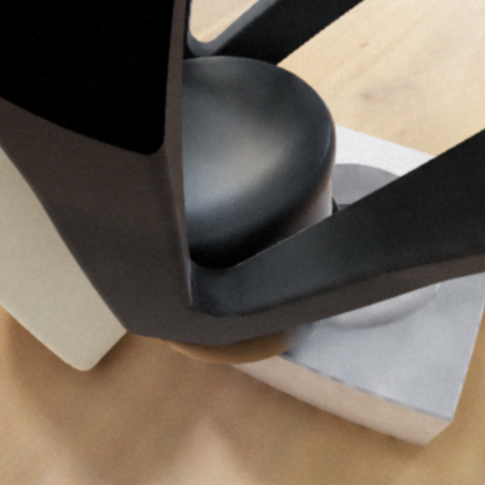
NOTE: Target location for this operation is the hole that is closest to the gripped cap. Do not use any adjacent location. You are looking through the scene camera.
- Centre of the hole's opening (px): (349, 234)
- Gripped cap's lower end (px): (234, 261)
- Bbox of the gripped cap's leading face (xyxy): [133, 181, 343, 365]
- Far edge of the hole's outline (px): (335, 163)
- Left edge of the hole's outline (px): (245, 242)
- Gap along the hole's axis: 3.6 mm
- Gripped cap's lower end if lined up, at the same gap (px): (350, 223)
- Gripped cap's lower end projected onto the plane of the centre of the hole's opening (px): (237, 270)
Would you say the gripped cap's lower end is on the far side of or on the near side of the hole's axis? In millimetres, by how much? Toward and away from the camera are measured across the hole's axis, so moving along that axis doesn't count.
Near side, 7.2 mm
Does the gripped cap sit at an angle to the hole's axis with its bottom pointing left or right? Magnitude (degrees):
0°
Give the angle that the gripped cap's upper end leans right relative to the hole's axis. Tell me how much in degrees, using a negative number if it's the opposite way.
0
